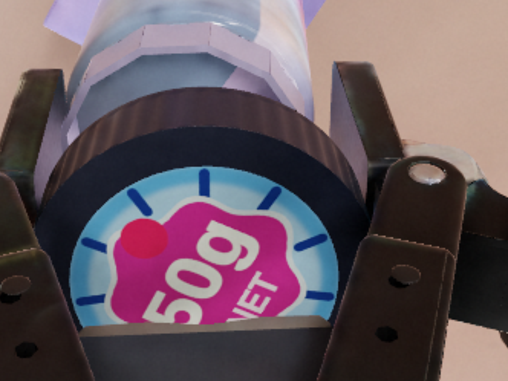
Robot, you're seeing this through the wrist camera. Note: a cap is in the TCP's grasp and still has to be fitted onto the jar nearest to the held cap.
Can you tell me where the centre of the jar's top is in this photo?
[185, 156]
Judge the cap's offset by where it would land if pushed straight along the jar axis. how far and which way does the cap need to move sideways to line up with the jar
4.5 mm left
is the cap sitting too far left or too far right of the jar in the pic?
too far right
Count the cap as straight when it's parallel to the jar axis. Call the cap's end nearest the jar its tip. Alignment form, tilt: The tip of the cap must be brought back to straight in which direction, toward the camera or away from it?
The tip must be brought back 4° toward the camera.
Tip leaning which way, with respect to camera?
Away from the camera.
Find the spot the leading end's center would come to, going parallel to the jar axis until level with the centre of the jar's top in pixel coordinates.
[210, 156]
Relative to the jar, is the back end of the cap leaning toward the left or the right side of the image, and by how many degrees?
Toward the right side, 3 degrees
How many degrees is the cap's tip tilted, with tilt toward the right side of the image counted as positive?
-3°
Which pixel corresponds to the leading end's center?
[203, 234]
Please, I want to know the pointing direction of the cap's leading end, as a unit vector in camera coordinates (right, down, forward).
[-0.04, -0.42, 0.90]
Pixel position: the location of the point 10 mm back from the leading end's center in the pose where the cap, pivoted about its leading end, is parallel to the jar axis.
[200, 274]
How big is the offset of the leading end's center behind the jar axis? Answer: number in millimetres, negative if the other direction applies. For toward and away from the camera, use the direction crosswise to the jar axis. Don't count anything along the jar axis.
-0.7
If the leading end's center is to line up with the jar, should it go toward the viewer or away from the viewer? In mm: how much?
Away, 0.7 mm
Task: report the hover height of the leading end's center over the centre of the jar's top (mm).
23.7 mm
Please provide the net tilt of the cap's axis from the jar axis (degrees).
5 degrees
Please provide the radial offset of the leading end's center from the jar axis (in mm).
4.6 mm
